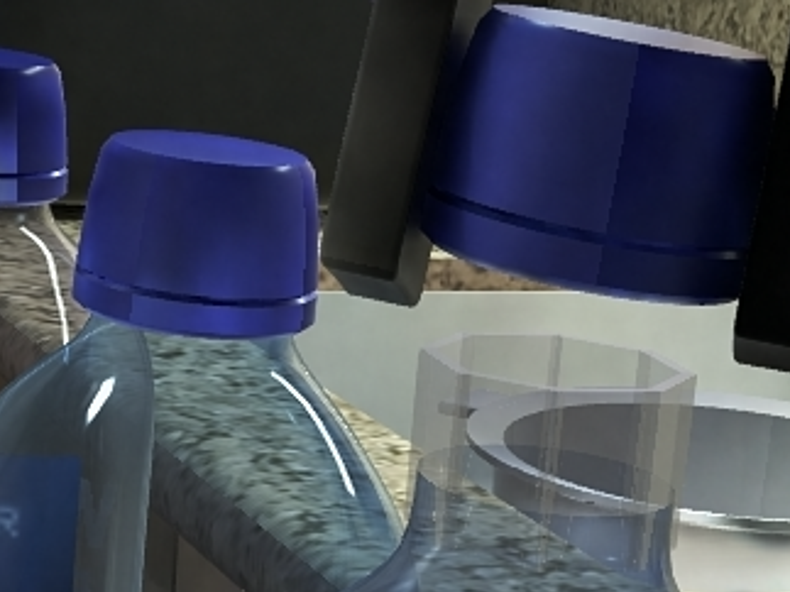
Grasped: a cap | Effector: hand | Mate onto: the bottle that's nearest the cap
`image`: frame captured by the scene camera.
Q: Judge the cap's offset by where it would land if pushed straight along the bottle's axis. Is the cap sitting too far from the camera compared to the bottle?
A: No
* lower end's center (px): [584, 265]
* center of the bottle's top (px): [558, 360]
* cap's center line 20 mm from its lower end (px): [626, 48]
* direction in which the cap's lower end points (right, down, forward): [-0.18, 0.94, 0.28]
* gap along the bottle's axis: 9.6 mm
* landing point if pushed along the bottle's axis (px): [574, 367]
